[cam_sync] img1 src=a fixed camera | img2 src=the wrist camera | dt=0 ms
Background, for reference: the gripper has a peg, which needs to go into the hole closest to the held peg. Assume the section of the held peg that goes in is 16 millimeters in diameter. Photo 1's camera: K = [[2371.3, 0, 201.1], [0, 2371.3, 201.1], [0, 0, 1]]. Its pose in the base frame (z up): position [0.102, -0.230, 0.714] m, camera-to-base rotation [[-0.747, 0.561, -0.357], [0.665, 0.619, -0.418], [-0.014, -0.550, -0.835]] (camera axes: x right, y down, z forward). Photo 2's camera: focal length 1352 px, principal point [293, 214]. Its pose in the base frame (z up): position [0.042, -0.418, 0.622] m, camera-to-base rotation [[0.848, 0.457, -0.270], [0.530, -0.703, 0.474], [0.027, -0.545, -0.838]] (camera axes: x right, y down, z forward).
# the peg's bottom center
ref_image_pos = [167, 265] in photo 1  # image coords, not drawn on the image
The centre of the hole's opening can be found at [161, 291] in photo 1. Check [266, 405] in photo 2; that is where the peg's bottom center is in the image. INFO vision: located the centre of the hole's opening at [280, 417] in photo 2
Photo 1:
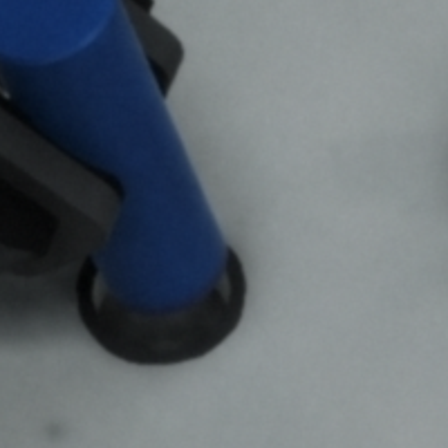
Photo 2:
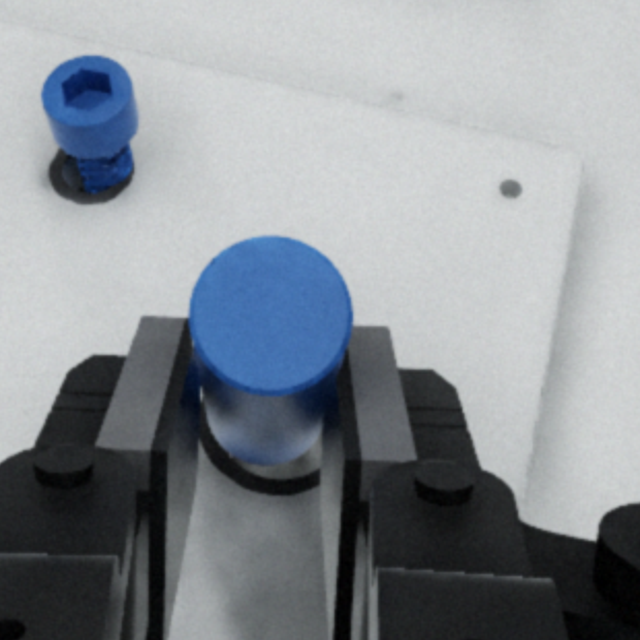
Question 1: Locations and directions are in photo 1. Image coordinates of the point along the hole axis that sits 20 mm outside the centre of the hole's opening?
[156, 204]
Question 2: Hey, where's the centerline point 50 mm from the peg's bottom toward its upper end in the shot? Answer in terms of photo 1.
[46, 6]
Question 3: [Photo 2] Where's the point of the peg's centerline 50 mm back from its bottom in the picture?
[268, 313]
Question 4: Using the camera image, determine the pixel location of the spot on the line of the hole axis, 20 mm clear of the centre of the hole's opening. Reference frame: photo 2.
[284, 349]
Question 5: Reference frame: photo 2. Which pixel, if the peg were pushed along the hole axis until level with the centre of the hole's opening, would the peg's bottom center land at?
[266, 415]
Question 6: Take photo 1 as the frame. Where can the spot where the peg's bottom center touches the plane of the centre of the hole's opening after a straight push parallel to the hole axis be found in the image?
[168, 278]
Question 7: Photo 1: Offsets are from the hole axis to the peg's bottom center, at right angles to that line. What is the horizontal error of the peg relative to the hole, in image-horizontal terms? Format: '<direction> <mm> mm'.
right 0.9 mm
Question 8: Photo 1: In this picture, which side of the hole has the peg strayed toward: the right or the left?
It has strayed toward the right.
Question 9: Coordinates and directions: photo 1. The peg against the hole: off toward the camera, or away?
away
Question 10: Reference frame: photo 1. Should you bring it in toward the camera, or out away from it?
In toward the camera
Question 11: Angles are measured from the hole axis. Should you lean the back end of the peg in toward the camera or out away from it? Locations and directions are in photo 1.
toward
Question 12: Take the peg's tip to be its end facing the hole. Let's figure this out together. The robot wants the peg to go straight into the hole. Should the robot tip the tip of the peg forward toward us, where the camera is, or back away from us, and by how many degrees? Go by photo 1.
Back away from us, 5.2 degrees.
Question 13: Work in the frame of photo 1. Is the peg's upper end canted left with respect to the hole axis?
yes
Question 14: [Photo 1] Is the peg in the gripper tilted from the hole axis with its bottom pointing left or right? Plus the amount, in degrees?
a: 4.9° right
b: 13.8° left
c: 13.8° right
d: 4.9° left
c
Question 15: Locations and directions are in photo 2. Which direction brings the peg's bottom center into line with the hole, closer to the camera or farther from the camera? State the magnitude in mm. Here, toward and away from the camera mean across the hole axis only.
closer, 0.2 mm
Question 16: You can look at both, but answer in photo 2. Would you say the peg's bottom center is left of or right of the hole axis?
left
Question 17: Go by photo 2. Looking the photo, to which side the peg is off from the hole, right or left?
Left
